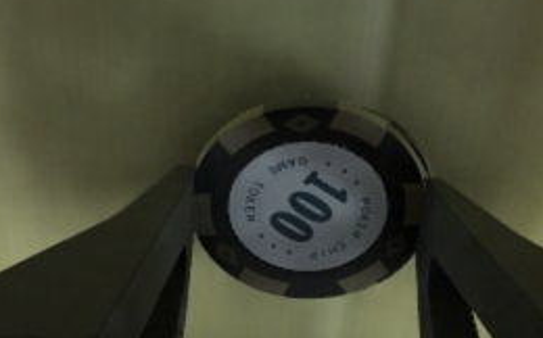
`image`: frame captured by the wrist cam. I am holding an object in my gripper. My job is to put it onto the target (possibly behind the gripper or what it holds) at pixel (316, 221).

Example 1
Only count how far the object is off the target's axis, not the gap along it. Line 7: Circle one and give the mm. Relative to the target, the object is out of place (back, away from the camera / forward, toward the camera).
Forward, toward the camera, 8.0 mm

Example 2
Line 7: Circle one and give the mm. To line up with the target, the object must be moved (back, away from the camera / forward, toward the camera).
Back, away from the camera, 8.0 mm

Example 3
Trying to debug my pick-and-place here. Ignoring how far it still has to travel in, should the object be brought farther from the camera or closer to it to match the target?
Farther

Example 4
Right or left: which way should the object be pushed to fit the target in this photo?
It should be pushed to the right.

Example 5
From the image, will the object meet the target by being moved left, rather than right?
No

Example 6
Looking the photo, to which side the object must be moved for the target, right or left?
Right

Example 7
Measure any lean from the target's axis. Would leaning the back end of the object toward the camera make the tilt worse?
Yes

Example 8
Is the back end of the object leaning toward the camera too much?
Yes
